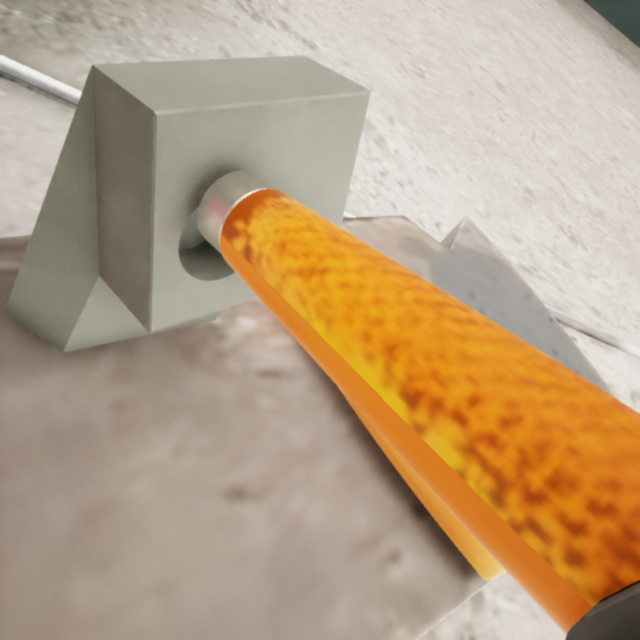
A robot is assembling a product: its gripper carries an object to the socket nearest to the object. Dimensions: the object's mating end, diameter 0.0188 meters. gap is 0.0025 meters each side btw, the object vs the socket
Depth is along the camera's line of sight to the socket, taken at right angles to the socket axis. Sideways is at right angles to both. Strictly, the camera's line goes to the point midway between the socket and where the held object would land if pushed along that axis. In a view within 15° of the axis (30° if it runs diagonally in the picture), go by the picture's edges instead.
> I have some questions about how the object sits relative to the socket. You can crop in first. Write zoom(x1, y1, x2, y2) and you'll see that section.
zoom(90, 30, 460, 400)
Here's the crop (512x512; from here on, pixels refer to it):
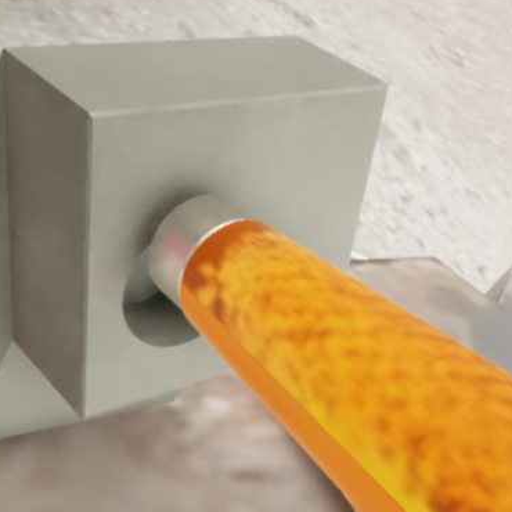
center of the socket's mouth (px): (186, 285)
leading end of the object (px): (192, 242)
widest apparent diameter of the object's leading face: 110 px
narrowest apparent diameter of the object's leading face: 83 px
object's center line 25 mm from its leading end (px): (288, 323)
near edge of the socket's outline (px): (143, 250)
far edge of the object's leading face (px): (222, 269)
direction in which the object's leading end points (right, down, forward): [-0.61, -0.55, 0.57]
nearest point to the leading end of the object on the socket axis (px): (197, 294)
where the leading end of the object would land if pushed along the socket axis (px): (181, 233)
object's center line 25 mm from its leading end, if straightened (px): (292, 324)

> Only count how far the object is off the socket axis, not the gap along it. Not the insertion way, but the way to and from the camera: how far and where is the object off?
8 mm too close to the camera

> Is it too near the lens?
Yes

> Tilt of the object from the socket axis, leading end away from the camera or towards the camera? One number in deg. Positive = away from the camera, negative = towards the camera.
2

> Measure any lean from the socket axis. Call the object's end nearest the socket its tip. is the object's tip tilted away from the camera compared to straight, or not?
yes
